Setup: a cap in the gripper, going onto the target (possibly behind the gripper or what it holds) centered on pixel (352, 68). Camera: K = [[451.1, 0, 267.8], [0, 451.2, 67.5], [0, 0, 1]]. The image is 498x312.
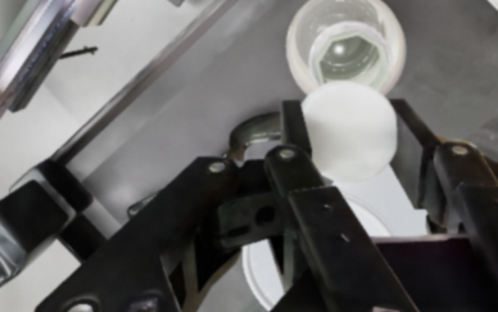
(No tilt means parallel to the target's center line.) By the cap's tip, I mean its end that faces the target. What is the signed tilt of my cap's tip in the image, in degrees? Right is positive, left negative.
-6.6°

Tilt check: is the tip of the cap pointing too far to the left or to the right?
left

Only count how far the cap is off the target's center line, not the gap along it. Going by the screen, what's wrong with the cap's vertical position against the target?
It's low

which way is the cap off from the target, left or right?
left

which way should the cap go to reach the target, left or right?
right

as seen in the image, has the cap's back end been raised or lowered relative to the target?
it's been raised.

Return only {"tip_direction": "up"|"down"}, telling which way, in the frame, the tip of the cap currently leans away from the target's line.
{"tip_direction": "down"}

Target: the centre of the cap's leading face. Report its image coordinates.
(342, 127)

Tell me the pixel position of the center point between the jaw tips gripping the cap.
(340, 122)

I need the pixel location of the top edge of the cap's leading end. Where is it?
(342, 80)

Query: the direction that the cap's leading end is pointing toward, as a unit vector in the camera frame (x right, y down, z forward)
[-0.01, 0.04, 1.00]

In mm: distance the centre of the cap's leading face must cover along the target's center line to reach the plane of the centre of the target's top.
Can't tell exactly when looking along the axis: roughly 8 to 27 mm. A look from the side would settle it.

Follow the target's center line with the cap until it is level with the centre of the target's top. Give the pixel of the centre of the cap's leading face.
(340, 116)
